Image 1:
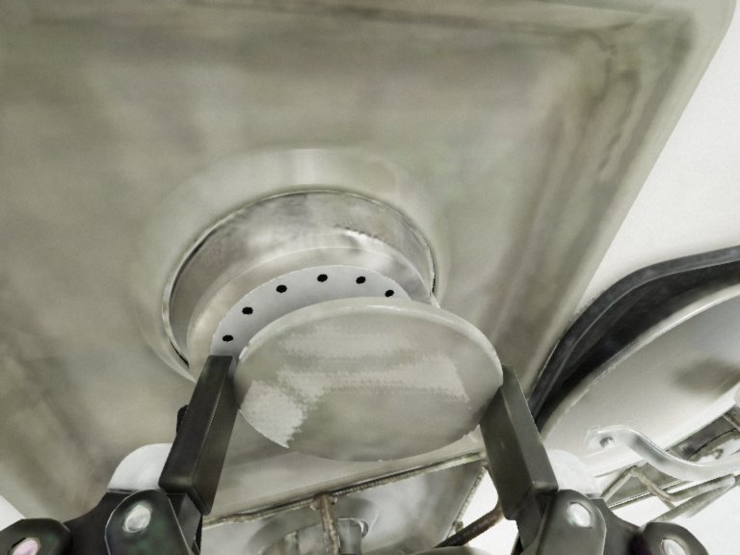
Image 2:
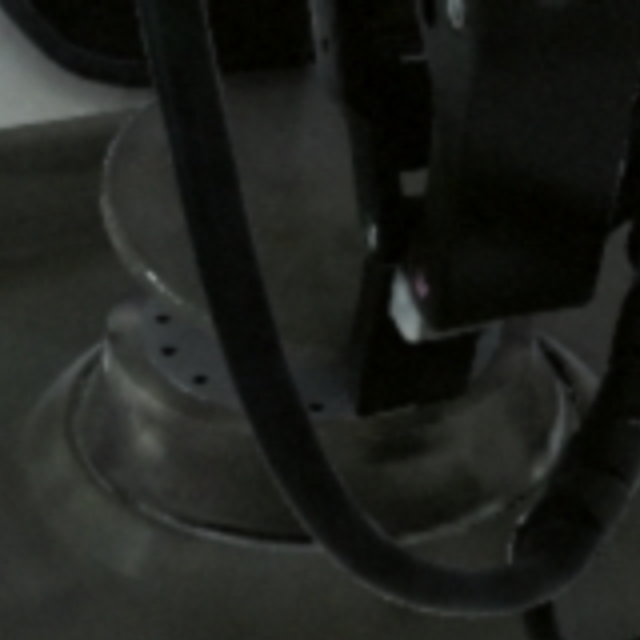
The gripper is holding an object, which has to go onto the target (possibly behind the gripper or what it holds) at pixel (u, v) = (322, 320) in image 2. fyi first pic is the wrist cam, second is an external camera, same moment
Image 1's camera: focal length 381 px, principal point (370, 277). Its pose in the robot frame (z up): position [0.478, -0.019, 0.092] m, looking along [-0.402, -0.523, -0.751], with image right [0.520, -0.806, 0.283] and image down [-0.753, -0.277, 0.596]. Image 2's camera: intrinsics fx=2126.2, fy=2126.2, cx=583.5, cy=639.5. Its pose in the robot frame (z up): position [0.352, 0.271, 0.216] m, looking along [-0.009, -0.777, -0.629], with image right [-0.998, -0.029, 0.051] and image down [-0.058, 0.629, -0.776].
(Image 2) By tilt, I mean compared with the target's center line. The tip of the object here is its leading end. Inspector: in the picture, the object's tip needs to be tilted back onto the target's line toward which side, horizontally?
Right
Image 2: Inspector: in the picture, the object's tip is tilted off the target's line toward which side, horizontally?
Left
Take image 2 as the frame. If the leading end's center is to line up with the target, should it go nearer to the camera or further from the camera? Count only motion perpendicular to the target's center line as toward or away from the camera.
Nearer
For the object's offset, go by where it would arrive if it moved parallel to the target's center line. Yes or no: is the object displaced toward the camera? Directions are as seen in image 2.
No
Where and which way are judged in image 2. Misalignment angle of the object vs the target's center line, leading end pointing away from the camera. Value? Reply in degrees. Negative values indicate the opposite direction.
13
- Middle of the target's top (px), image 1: (321, 350)
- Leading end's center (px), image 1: (368, 389)
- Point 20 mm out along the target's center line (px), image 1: (334, 401)
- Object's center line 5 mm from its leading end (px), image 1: (368, 403)
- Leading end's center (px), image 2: (322, 216)
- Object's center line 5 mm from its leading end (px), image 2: (325, 196)
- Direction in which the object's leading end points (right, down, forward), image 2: [-0.21, 0.61, 0.76]
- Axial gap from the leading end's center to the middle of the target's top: 15 mm
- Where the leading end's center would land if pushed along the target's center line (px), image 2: (324, 285)
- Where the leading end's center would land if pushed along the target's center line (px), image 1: (356, 354)
